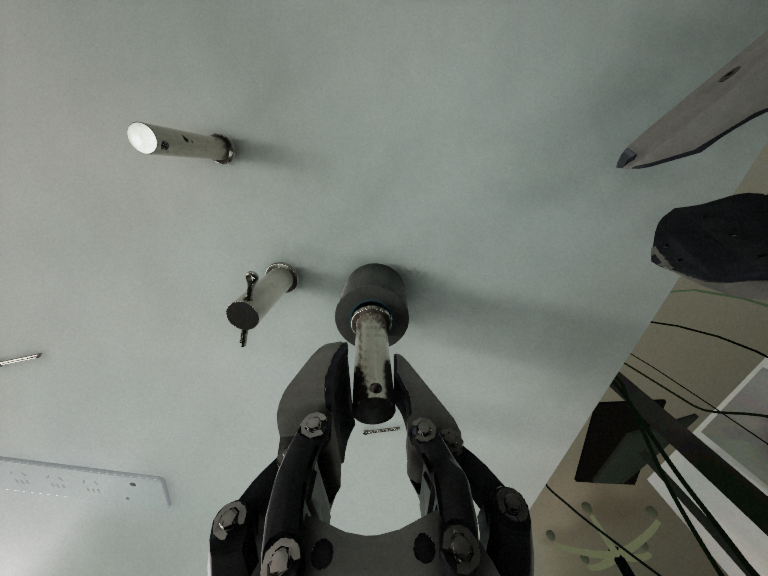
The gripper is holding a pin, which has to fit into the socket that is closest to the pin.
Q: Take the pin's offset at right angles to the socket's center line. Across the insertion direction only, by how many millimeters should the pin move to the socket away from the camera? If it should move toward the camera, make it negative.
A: +2 mm
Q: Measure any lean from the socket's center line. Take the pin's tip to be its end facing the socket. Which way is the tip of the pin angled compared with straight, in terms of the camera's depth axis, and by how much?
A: Toward the camera, 7°
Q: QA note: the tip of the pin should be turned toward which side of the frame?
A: Right
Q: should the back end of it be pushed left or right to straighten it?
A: left
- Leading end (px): (371, 321)
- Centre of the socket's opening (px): (371, 319)
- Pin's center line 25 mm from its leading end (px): (372, 348)
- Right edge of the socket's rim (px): (392, 322)
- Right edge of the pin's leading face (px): (391, 323)
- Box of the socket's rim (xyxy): [351, 301, 392, 337]
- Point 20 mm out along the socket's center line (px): (369, 336)
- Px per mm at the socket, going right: 1.5
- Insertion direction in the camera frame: [0.02, -0.40, 0.92]
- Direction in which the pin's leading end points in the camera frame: [-0.06, -0.51, 0.86]
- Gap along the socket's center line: 6 mm
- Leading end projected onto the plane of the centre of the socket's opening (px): (371, 317)
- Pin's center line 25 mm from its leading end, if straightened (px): (368, 344)
